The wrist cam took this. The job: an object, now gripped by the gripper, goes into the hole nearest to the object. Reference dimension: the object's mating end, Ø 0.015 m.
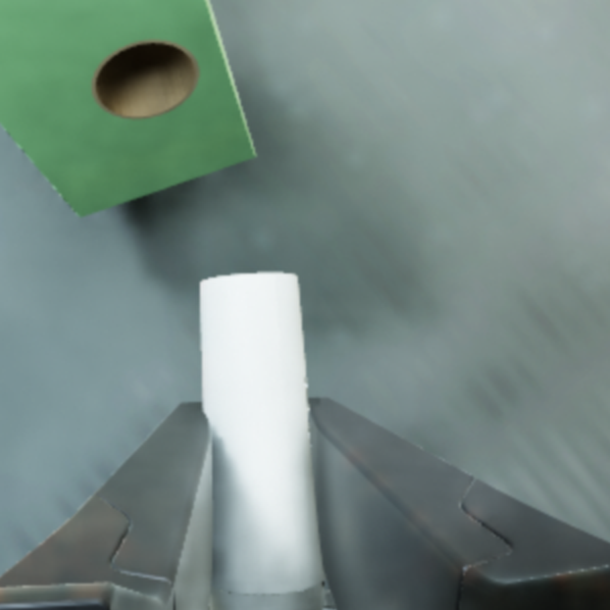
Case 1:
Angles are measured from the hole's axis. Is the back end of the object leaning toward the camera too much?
No
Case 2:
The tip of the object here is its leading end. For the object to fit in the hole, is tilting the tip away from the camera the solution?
Yes
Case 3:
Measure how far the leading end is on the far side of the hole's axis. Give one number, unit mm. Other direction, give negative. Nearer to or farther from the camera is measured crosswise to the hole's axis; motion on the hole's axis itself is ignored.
2
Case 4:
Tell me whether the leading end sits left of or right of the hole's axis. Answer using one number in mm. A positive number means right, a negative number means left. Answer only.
7
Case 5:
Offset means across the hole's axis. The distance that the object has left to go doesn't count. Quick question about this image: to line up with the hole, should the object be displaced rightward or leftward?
It should be displaced leftward.
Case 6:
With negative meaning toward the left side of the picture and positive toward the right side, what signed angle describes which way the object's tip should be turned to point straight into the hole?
-11.4°
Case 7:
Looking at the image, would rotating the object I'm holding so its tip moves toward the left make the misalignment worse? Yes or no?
No
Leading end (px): (248, 278)
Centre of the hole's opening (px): (145, 82)
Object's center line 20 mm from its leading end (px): (256, 421)
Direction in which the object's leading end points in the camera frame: [-0.06, -1.00, 0.01]
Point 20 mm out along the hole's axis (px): (172, 189)
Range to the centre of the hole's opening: 12.2 cm
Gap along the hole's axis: 36 mm
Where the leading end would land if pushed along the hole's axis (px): (192, 77)
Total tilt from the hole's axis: 21.9°
